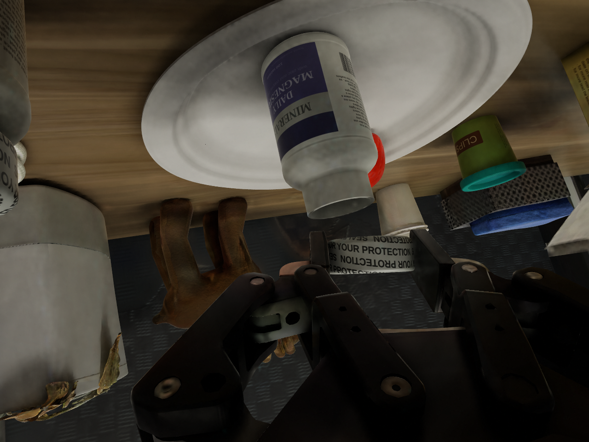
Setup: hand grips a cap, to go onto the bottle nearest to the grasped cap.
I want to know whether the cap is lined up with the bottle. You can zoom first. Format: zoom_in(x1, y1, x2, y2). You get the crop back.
zoom_in(280, 120, 460, 300)
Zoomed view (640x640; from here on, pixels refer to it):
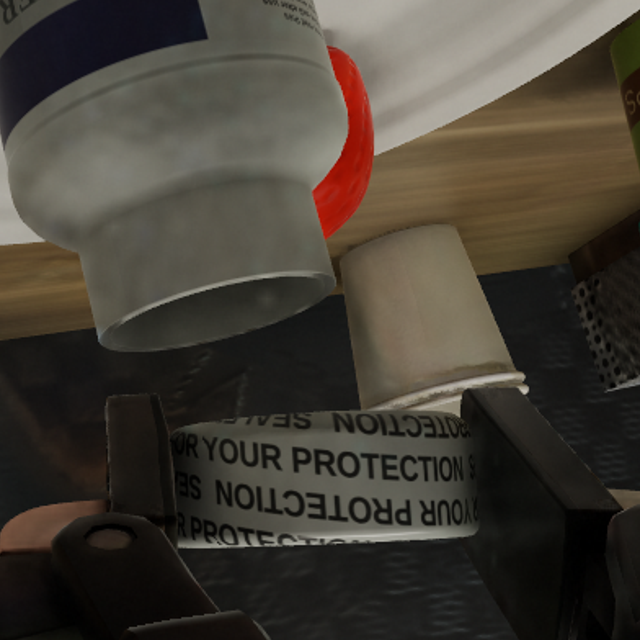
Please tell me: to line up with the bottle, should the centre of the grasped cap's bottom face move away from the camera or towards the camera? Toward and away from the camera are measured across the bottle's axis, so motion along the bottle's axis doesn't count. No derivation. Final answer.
Towards
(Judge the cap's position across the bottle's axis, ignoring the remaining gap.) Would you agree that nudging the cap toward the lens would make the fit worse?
No
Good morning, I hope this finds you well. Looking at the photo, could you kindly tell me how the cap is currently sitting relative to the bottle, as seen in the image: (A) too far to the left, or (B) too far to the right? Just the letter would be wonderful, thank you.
B
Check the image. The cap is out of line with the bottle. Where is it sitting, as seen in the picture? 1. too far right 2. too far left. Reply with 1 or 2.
1
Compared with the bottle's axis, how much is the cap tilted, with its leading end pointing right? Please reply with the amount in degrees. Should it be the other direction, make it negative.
10
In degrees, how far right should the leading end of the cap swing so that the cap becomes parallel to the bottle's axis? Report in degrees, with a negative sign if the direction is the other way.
-10
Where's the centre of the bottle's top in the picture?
[217, 315]
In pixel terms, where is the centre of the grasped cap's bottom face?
[311, 424]
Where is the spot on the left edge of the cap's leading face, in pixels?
[163, 432]
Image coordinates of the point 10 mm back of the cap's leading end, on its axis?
[316, 501]
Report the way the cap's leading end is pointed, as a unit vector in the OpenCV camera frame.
[-0.04, -0.99, 0.14]
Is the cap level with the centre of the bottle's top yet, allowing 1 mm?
No
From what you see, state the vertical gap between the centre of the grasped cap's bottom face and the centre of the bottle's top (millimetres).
16.5
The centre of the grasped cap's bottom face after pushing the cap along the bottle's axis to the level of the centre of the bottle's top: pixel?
[280, 304]
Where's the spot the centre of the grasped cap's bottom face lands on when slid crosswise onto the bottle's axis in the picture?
[247, 436]
